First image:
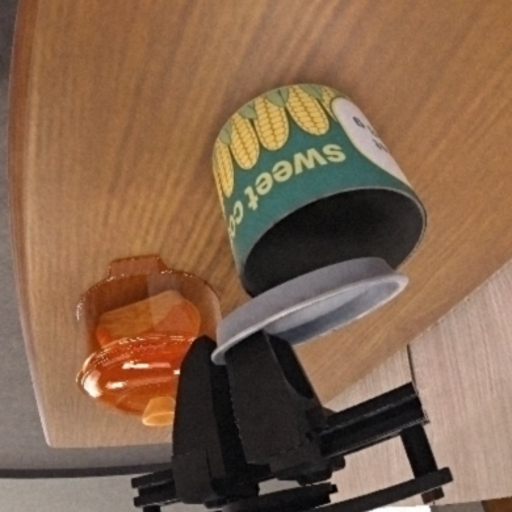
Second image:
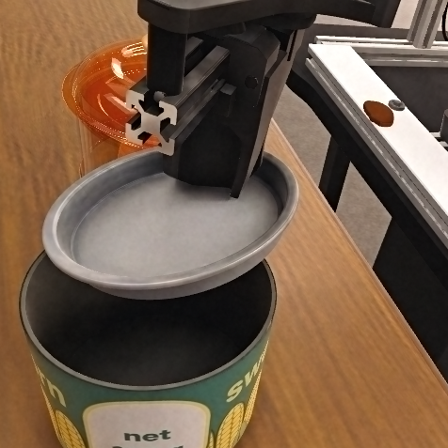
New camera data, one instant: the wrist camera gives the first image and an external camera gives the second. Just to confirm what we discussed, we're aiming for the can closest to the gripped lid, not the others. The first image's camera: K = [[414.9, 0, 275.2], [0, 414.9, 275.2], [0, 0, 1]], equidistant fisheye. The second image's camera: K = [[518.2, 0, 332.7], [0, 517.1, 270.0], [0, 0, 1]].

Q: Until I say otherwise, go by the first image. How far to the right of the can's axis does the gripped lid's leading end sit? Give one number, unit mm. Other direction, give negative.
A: -16
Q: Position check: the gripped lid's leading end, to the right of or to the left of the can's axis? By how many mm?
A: 16 mm left
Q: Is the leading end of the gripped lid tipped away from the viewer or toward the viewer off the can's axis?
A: toward
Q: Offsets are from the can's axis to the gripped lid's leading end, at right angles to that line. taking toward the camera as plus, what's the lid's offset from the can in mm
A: -3 mm
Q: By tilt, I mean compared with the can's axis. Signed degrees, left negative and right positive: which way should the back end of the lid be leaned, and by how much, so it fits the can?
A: -3°
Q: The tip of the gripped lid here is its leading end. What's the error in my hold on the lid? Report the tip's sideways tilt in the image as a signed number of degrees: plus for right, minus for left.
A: -3°
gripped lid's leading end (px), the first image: [302, 301]
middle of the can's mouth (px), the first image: [336, 256]
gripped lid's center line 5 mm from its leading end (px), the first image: [308, 315]
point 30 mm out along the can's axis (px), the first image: [369, 336]
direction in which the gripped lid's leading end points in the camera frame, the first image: [-0.36, -0.88, 0.30]
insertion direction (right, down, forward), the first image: [-0.25, -0.81, 0.53]
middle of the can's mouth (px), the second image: [157, 287]
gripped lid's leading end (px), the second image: [181, 225]
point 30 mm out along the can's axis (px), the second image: [155, 200]
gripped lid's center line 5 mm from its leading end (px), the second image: [177, 210]
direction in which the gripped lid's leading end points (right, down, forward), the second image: [0.04, 0.75, 0.67]
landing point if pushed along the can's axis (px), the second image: [181, 250]
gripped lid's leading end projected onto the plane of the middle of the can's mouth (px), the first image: [294, 277]
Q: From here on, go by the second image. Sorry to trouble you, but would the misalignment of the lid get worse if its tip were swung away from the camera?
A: No
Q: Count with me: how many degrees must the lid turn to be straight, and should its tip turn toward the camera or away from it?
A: 6 degrees, away from the camera.
